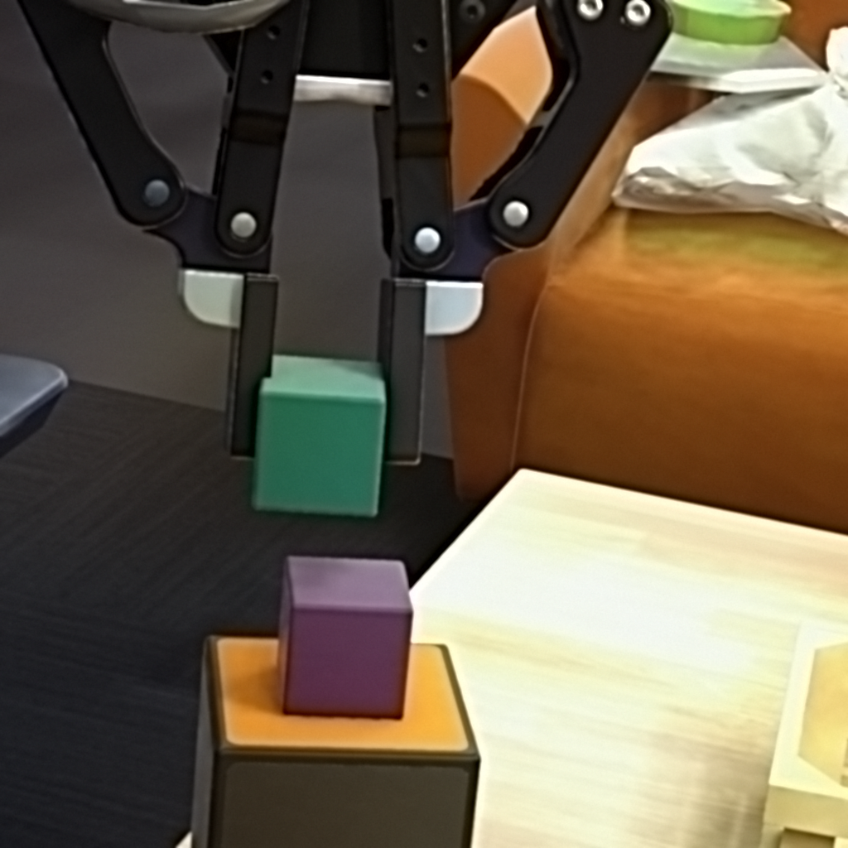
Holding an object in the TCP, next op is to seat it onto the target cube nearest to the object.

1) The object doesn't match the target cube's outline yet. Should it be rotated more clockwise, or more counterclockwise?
It should be rotated more counterclockwise.
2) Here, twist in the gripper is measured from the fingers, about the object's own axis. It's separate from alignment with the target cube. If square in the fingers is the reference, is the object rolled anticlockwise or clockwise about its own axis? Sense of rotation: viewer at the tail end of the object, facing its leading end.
clockwise
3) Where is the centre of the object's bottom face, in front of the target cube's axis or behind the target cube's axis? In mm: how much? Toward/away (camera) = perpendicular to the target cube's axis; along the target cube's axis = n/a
7.2 mm behind
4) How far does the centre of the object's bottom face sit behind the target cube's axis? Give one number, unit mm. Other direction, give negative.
7.2
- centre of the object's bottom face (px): [314, 492]
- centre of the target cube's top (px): [348, 582]
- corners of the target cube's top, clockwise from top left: [284, 554], [403, 560], [415, 610], [290, 605]
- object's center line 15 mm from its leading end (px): [319, 423]
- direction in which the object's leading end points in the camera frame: [-0.08, 0.94, 0.32]
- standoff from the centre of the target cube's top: 16.4 mm
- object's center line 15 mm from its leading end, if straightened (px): [320, 424]
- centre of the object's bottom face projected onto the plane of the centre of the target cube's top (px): [308, 564]
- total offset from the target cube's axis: 11.2 mm
